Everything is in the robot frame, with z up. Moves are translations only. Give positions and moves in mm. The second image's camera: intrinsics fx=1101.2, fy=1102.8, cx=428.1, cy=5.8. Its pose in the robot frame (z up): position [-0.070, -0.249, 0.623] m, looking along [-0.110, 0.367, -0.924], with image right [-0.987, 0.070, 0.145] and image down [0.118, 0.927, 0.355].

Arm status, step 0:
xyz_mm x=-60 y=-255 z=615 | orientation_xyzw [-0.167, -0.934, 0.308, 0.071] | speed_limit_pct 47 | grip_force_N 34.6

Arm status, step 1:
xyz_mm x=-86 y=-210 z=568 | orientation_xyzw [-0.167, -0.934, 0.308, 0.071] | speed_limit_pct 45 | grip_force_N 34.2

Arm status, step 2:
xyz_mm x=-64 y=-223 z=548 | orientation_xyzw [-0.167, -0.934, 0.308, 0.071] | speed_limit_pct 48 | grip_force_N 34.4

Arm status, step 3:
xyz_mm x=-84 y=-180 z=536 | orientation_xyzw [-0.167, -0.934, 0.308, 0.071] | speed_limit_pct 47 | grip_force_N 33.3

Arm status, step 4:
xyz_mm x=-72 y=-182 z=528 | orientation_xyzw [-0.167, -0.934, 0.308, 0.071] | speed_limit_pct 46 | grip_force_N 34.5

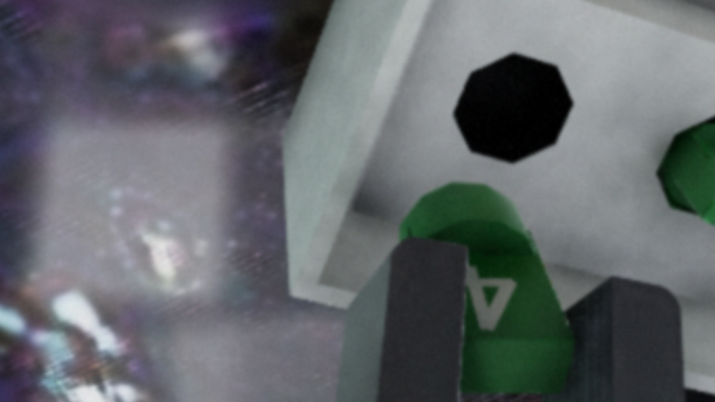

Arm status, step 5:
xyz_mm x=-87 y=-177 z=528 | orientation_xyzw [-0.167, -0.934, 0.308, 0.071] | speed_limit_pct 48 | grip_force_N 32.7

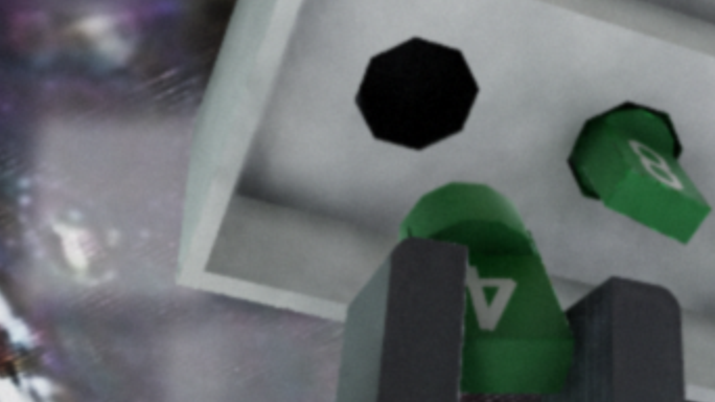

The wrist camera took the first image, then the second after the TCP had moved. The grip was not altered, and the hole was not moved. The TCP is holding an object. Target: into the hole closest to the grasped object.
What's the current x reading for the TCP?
-87 mm

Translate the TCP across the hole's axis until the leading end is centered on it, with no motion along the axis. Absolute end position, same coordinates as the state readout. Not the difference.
x=-86 y=-181 z=528

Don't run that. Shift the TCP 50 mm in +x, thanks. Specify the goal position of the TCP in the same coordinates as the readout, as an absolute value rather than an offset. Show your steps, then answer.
Now at x=-87 y=-177 z=528
Move by x=50 y=0 z=0
x: -87 + 50 = -37
y: -177 + 0 = -177
z: 528 + 0 = 528
=> x=-37 y=-177 z=528

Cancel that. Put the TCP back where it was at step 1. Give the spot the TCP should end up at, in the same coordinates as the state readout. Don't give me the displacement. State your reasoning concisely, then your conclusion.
Now at x=-87 y=-177 z=528
Move by x=1 y=-33 z=40
x: -87 + 1 = -86
y: -177 - 33 = -210
z: 528 + 40 = 568
=> x=-86 y=-210 z=568
